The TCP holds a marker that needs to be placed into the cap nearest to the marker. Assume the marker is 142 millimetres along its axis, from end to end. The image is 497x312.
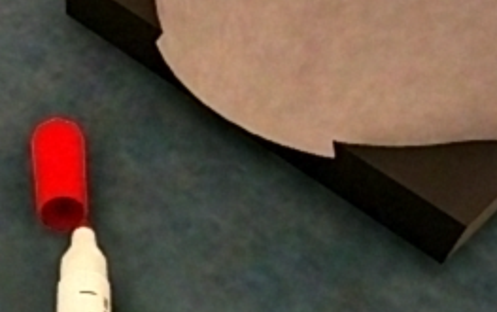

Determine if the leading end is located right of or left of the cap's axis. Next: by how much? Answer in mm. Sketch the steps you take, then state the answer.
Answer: Leading end at [83, 221], cap at [62, 213]
Gap along the axis ≈ 11.2 mm
Pushed straight in, it lands at [81, 193]
Its miss has a component of 19.9 px right
Scale that way ≈ 3.24 px/mm
Offset = 19.9 / 3.24 = 6.1 mm
So: Right, 6.1 mm
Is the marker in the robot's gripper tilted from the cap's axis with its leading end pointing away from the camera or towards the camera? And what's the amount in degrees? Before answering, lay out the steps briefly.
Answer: Leading end at [83, 221]
20 mm back along its center line: [83, 271]
If it were straight, that would be at [88, 275]
The difference has a component of 3.2 px towards the camera
At about 2.33 px/mm, that's 3.2 / 2.33 = 1.4 mm
Its rear end leans asin(1.4 / 20) = 4° that way, so its leading end points away from the camera
So: Away, 4 degrees
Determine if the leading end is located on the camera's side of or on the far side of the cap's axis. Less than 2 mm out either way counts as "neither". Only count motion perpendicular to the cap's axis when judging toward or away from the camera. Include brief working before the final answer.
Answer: Leading end at [83, 221], cap at [62, 213]
Gap along the axis ≈ 11.2 mm
Pushed straight in, it lands at [81, 193]
Its miss has a component of 18.5 px towards the camera
Scale that way ≈ 2.45 px/mm
Offset = 18.5 / 2.45 = 7.6 mm
So: Camera's side
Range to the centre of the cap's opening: 23.5 cm
